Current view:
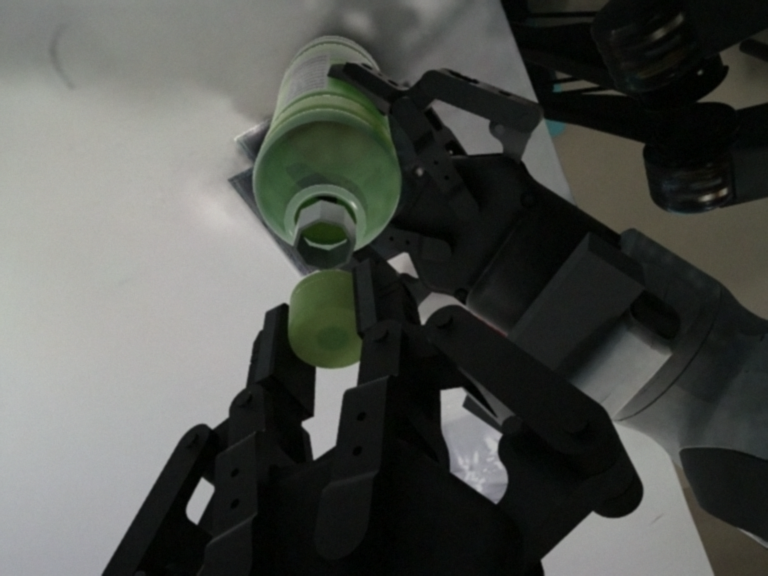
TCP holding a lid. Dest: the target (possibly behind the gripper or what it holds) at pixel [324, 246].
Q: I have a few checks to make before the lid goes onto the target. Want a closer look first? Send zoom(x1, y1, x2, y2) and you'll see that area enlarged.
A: zoom(280, 180, 490, 390)
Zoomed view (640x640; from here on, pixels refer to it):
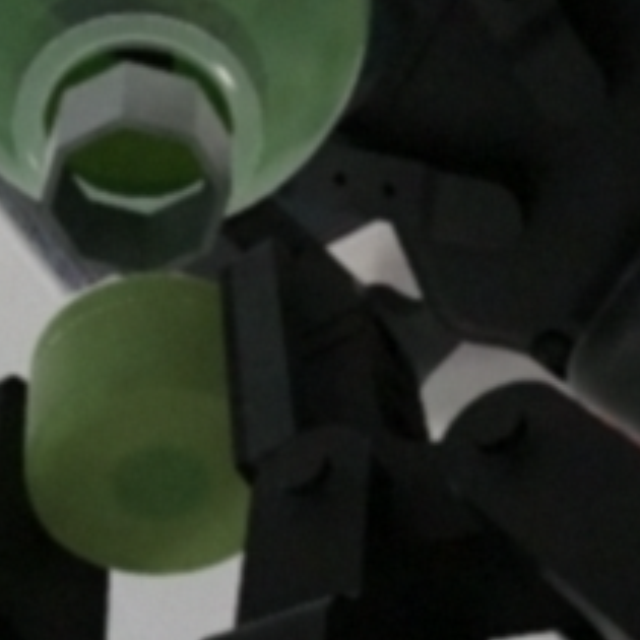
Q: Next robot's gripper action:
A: Move the lid 4 mm to the left and 7 mm nearer to the camera. Then guide it straight on.
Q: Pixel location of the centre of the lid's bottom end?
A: (159, 379)
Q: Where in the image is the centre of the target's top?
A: (134, 202)
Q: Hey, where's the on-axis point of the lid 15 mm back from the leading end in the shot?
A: (160, 465)
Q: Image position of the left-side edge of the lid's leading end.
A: (29, 376)
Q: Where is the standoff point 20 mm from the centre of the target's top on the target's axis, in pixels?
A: (129, 291)
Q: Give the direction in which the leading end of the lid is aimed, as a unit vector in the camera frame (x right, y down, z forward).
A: [-0.08, -0.59, 0.80]
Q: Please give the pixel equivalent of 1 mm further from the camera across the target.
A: 7.0
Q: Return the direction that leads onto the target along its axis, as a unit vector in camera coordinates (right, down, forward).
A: [-0.06, -0.57, 0.82]
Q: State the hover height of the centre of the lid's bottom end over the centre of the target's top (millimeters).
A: 27 mm
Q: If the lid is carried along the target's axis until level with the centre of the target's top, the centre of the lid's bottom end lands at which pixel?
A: (163, 251)
